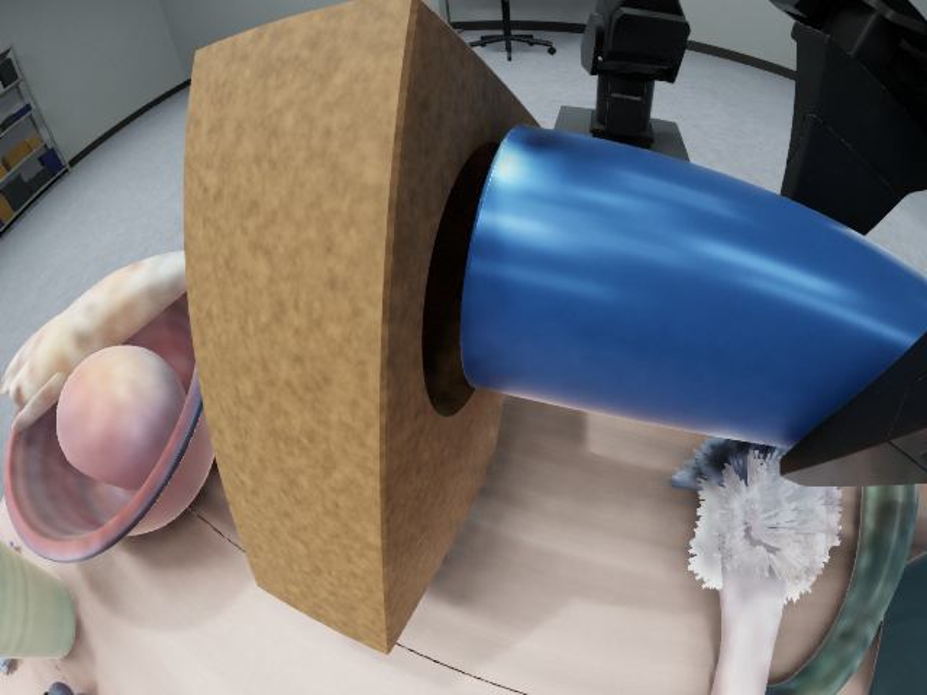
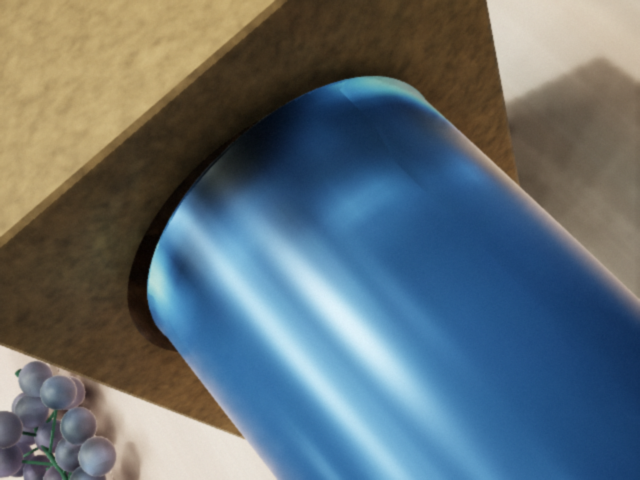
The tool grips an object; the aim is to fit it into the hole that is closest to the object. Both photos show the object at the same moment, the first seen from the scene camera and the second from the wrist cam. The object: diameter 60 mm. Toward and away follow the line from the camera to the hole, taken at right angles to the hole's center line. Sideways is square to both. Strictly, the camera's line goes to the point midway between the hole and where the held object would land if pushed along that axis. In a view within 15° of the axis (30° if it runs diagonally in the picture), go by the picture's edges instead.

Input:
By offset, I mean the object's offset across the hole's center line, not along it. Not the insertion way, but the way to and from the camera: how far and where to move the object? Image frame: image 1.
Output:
2.8 mm closer to the camera

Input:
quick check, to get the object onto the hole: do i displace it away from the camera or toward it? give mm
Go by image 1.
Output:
toward the camera, 2.8 mm

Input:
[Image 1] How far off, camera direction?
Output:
2.8 mm too far from the camera.

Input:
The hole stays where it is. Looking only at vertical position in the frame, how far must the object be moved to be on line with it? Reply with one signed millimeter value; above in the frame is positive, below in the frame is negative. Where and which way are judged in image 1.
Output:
-6.3 mm
